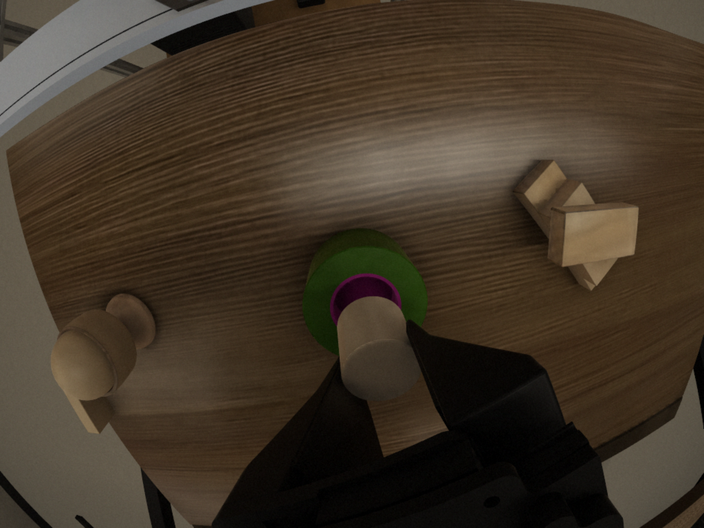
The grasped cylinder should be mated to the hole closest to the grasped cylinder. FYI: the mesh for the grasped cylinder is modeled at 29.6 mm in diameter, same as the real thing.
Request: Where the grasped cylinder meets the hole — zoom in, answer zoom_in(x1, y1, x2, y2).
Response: zoom_in(280, 250, 450, 420)
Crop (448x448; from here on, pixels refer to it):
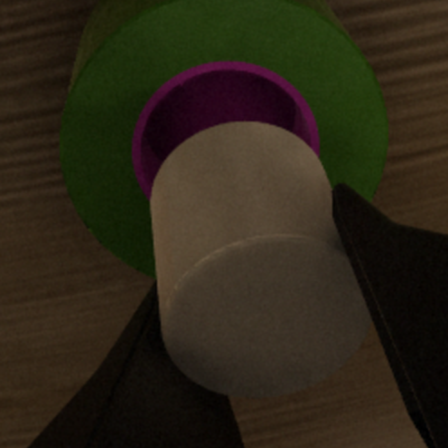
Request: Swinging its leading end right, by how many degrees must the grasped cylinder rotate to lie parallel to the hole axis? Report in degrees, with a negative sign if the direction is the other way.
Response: 1
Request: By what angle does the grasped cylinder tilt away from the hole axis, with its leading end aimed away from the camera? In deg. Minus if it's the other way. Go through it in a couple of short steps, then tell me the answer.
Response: If it were straight, the grasped cylinder would be seen about 28° from end-on
It's seen about 35° from end-on
Its back end leans 35 - 28 = 7° farther from the camera, so its leading end points closer to the camera
Answer: -7
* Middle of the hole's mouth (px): (226, 152)
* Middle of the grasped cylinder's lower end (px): (239, 199)
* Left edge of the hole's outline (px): (140, 169)
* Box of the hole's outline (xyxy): [141, 70, 310, 228]
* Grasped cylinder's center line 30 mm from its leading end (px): (268, 323)
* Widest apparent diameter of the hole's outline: 171 px
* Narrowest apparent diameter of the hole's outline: 158 px
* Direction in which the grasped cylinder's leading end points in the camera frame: [-0.08, -0.40, 0.91]
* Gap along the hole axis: 17.4 mm
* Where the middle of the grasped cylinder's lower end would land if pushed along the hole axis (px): (230, 154)
